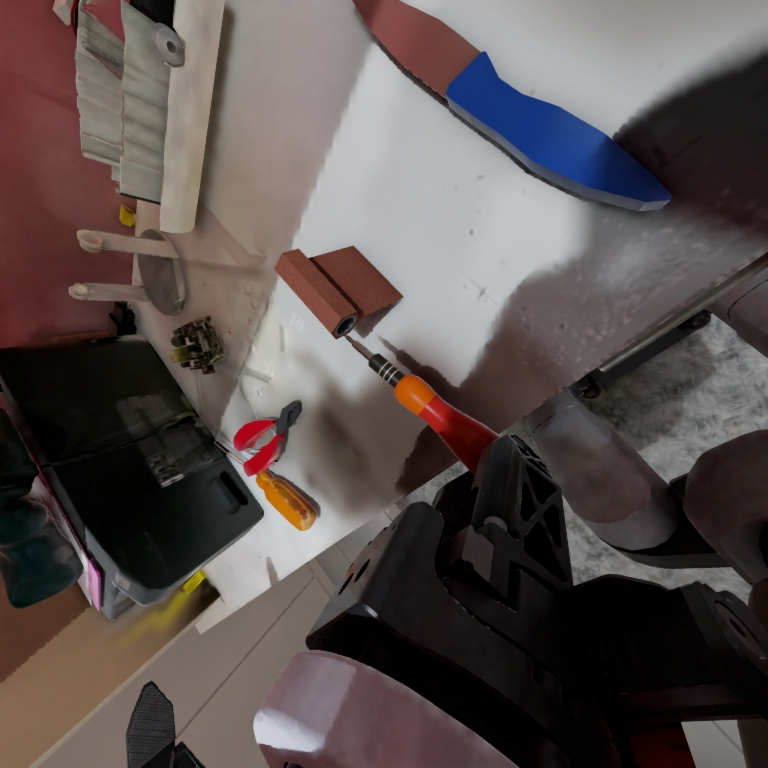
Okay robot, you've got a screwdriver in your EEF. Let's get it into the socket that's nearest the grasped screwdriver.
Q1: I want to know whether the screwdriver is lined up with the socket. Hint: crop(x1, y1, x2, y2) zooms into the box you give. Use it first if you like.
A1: crop(280, 280, 380, 380)
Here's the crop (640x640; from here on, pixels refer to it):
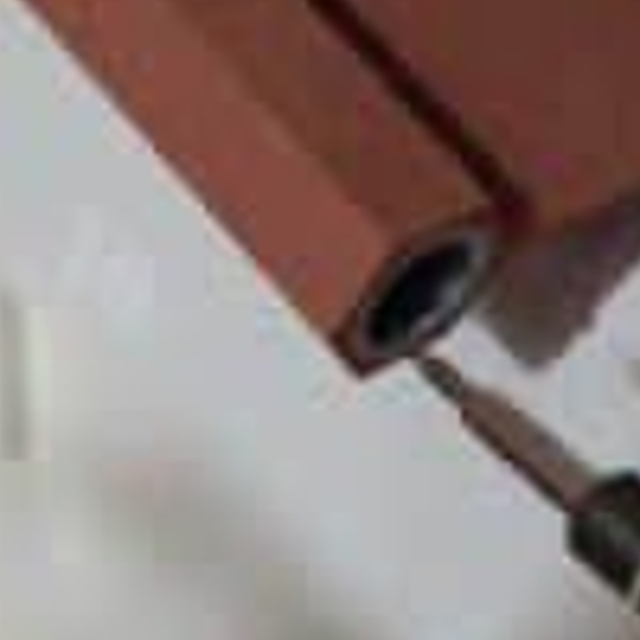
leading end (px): (408,347)
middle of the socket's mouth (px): (422,294)
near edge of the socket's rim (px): (402,269)
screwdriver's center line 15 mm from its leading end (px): (533,453)
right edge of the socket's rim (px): (476,245)
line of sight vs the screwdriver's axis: 65°
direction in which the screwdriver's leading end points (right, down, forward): [-0.74, -0.64, 0.21]
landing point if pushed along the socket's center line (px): (357,289)
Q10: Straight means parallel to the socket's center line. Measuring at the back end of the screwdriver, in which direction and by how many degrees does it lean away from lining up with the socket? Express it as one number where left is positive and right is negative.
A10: -8°
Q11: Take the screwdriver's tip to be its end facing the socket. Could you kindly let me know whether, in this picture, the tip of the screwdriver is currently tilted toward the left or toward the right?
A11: The tip is tilted toward the left.
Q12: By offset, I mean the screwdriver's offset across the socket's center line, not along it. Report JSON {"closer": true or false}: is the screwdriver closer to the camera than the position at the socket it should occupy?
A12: {"closer": true}
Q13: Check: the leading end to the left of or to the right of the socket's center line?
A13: left
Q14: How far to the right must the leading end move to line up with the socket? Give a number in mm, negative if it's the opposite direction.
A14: 4.1
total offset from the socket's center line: 10.6 mm
